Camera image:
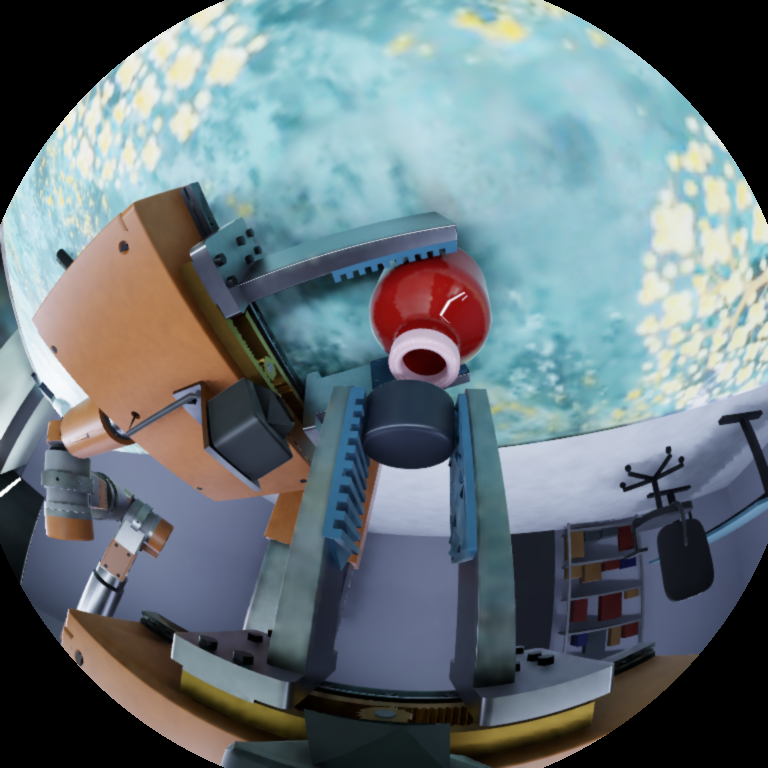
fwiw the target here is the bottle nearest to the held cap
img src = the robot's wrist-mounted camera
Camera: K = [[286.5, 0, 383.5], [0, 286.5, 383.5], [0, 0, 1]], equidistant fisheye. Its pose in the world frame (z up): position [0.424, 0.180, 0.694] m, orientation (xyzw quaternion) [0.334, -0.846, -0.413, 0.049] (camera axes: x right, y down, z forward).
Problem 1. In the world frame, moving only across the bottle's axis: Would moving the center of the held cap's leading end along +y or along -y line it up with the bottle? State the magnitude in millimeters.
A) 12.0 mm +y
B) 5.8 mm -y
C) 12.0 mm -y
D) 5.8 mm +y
B

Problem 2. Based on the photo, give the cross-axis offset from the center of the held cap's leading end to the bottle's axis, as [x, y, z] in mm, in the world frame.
[1.8, -5.8, 0.0]

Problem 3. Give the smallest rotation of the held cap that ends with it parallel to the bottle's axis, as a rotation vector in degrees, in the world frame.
[-3, 5, 0]

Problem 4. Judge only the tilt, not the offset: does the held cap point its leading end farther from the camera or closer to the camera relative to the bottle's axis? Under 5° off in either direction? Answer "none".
none

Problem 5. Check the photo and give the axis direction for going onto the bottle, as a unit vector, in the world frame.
[0.00, 0.00, -1.00]

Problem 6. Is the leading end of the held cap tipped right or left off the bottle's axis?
Left

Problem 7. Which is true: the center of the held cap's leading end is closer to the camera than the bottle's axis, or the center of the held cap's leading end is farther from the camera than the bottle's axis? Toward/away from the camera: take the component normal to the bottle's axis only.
Farther
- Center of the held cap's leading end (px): (409, 408)
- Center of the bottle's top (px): (423, 368)
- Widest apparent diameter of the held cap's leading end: 89 px
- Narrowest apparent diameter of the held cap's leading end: 53 px
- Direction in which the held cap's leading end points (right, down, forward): [0.09, -0.76, 0.65]
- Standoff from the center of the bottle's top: 11.2 mm
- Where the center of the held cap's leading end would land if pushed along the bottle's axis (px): (414, 380)
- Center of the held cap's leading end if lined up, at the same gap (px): (418, 397)
